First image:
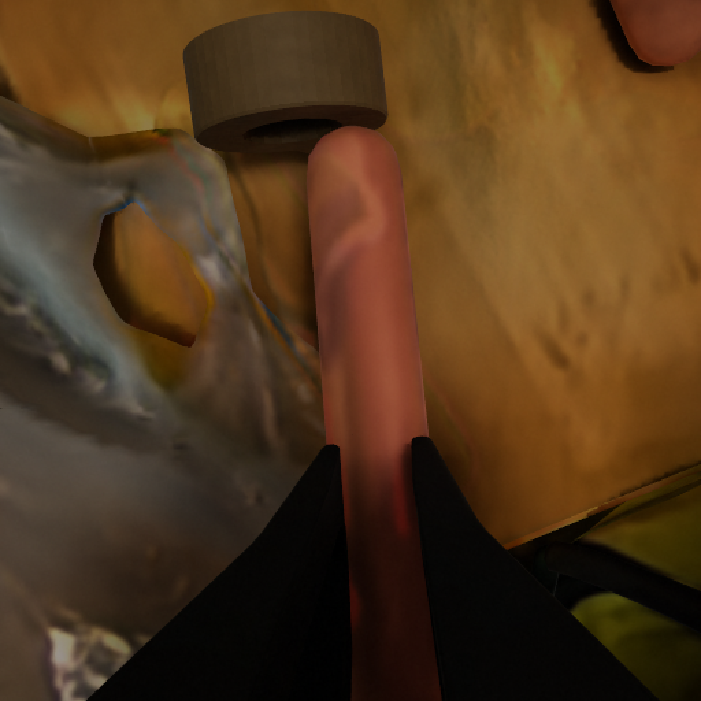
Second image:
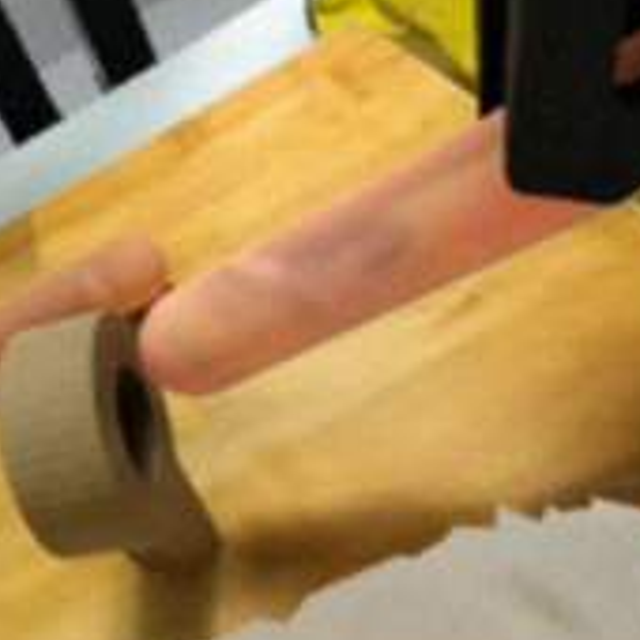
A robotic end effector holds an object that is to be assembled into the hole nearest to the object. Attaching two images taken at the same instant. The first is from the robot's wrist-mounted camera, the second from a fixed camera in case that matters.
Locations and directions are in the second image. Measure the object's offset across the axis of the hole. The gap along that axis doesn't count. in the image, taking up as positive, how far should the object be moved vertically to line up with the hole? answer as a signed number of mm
-9.1 mm

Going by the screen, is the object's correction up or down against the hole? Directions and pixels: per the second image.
The correction is down on the screen.

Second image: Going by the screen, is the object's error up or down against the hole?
The error is up on the screen.

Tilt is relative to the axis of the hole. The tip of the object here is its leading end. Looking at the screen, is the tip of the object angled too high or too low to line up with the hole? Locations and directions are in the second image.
Too low

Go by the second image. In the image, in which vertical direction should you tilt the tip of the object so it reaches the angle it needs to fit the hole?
Up

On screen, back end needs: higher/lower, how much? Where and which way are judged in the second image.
Lower, 12°

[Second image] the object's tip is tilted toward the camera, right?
no

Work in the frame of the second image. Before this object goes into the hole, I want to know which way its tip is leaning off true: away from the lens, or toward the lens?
Away from the lens

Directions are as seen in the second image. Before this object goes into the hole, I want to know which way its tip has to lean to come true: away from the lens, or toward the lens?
Toward the lens

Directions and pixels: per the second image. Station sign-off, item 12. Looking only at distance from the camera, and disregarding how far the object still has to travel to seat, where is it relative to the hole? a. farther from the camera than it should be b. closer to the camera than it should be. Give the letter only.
a
